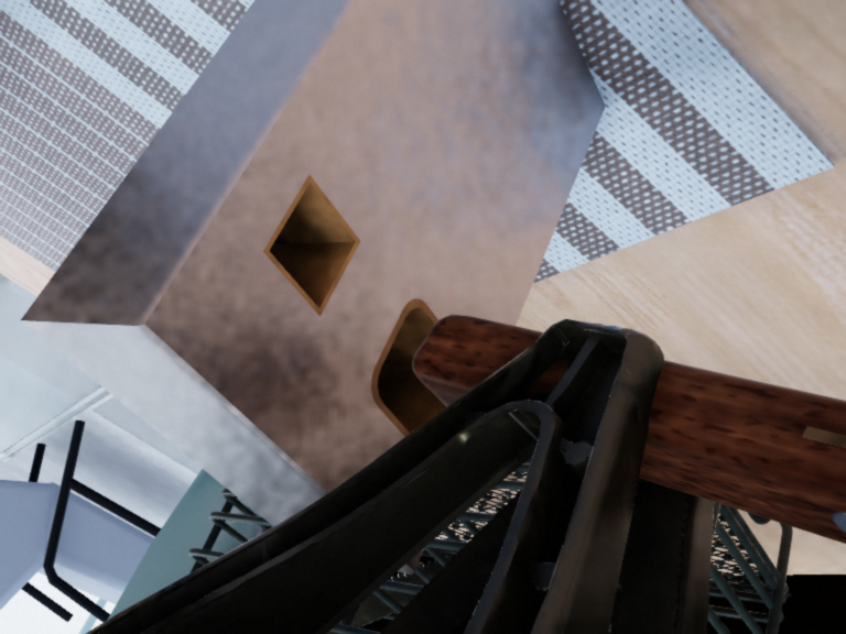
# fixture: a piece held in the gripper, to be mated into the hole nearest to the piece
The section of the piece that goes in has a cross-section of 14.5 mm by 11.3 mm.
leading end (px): (449, 365)
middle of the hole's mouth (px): (424, 380)
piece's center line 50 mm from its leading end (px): (761, 451)
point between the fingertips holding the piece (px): (640, 374)
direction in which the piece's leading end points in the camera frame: [-0.61, -0.13, 0.78]
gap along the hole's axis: 10.1 mm
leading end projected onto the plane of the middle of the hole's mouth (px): (394, 361)
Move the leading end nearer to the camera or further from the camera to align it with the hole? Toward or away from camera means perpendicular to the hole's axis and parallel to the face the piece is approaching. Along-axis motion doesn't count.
further
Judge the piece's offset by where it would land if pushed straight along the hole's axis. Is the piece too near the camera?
Yes
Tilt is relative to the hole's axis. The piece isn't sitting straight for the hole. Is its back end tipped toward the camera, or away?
Toward
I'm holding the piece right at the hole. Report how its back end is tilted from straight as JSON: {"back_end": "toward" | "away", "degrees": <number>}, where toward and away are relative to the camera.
{"back_end": "toward", "degrees": 15}
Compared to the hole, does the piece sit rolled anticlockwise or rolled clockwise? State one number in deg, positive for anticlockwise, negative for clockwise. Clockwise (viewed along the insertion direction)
1
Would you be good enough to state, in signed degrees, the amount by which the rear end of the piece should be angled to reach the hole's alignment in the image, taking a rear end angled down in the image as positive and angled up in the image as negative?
-8°
